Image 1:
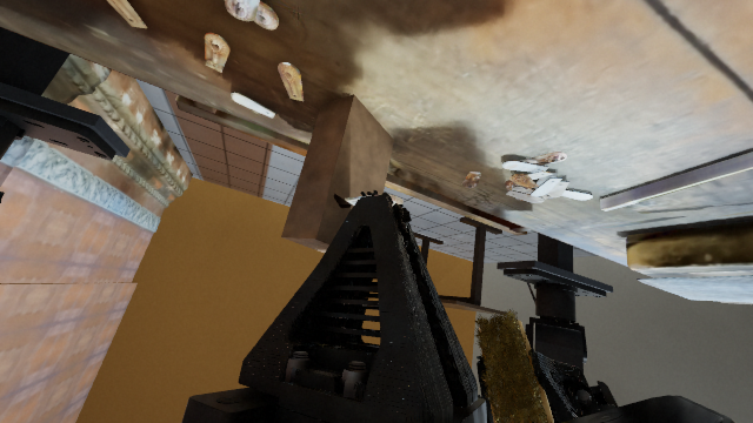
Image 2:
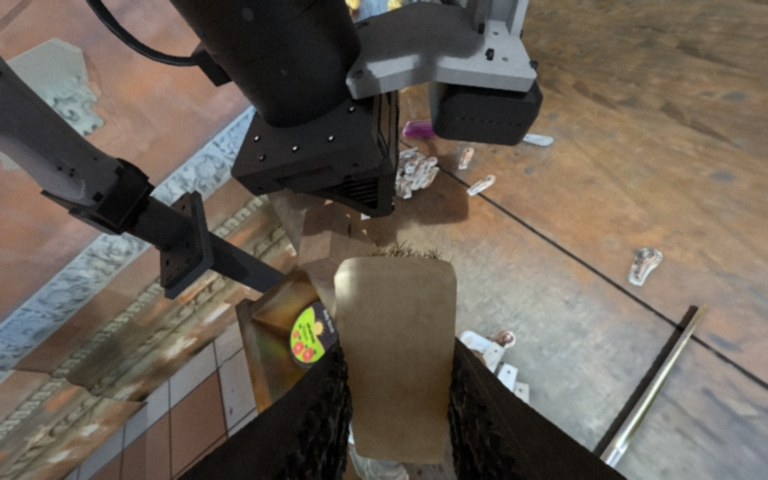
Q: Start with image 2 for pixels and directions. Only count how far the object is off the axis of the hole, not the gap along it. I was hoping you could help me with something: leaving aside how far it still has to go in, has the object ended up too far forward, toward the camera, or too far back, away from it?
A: back

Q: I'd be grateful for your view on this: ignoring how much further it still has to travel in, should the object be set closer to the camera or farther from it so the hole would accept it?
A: closer

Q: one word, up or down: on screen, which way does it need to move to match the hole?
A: down
